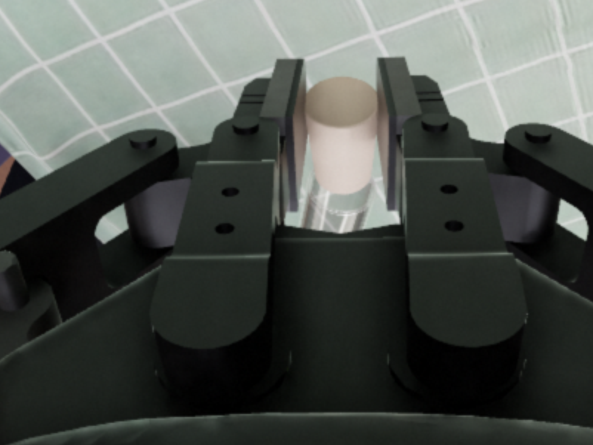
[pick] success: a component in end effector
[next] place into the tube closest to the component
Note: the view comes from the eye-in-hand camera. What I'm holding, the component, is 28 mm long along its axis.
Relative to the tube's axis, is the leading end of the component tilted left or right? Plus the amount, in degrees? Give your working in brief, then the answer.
Leading end at (343, 173)
20 mm back along its center line: (342, 122)
If it were straight, that would be at (355, 124)
The difference has a component of 13.9 px left
At about 3.95 px/mm, that's 13.9 / 3.95 = 3.5 mm
Its tail end leans asin(3.5 / 20) = 10° that way, so its leading end points right
=> Right, 10 degrees
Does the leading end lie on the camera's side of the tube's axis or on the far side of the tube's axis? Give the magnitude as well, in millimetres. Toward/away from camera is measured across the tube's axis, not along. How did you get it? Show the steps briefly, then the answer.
Leading end at (343, 173), tube at (342, 184)
Gap along the axis ≈ 3.0 mm
Pushed straight in, it lands at (341, 180)
Its miss has a component of 4.3 px away from the camera
Scale that way ≈ 2.77 px/mm
Offset = 4.3 / 2.77 = 1.6 mm
=> Far side, 1.6 mm
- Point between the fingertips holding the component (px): (341, 105)
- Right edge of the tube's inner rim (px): (372, 192)
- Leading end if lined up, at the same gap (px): (343, 178)
